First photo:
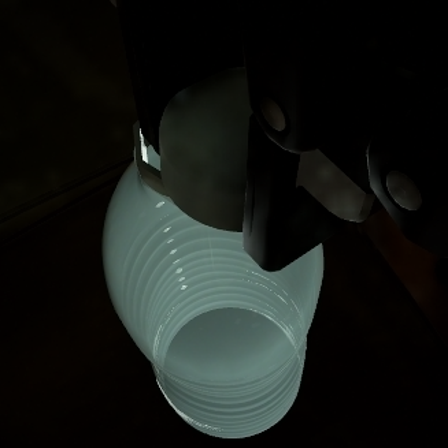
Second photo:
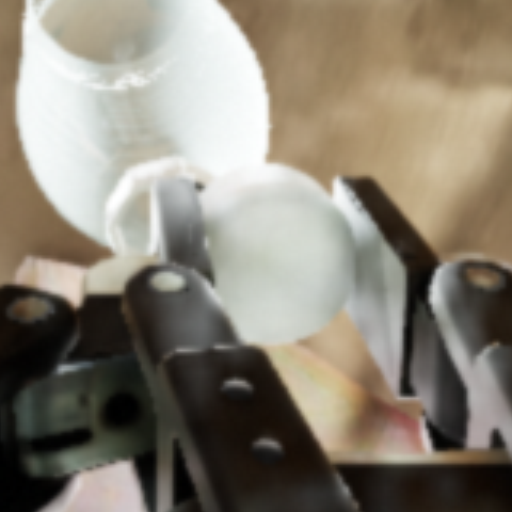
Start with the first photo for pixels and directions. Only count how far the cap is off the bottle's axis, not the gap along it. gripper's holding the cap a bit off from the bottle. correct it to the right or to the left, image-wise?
to the left
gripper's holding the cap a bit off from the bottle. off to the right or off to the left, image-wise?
to the right
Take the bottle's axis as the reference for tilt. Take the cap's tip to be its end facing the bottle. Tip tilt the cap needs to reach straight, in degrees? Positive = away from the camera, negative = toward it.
+5.8°
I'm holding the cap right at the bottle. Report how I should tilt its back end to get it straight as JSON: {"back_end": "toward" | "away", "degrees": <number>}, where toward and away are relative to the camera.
{"back_end": "toward", "degrees": 5.8}
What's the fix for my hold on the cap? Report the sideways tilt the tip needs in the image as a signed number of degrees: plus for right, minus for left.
7.1°
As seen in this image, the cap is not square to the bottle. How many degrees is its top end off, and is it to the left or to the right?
7.1 degrees, to the right
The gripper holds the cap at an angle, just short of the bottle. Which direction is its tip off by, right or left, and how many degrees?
Left, 7.1 degrees
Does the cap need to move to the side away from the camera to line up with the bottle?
Yes
